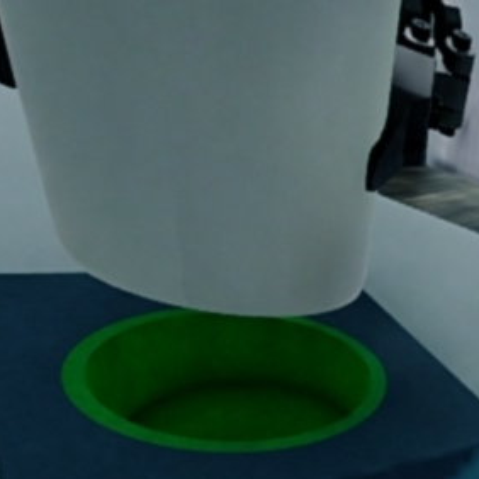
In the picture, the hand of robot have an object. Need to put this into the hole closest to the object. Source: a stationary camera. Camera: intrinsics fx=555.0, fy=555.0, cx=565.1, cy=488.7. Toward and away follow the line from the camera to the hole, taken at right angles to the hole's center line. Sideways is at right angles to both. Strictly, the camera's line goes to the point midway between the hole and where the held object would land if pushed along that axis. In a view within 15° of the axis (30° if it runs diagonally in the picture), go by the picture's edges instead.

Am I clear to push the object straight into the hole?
Not yet. Swing the object's top 3 deg left, pivoting on its bottom. Shift the object 7.5 mm closer to the camera. Then guide it straight in.
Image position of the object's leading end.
[229, 262]
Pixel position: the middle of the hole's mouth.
[242, 368]
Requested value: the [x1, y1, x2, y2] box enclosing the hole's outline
[85, 313, 370, 441]
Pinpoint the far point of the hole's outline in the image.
[236, 313]
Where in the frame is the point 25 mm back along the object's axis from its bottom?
[224, 171]
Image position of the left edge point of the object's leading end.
[63, 240]
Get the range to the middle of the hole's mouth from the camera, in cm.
21.2 cm
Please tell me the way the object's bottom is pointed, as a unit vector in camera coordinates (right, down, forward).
[-0.30, 0.76, 0.57]
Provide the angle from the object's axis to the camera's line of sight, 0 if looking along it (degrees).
69
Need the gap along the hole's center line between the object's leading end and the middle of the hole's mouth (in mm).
31.2
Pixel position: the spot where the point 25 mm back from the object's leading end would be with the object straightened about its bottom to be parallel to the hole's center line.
[218, 170]
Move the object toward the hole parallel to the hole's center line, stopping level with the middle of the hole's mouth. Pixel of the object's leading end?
[239, 356]
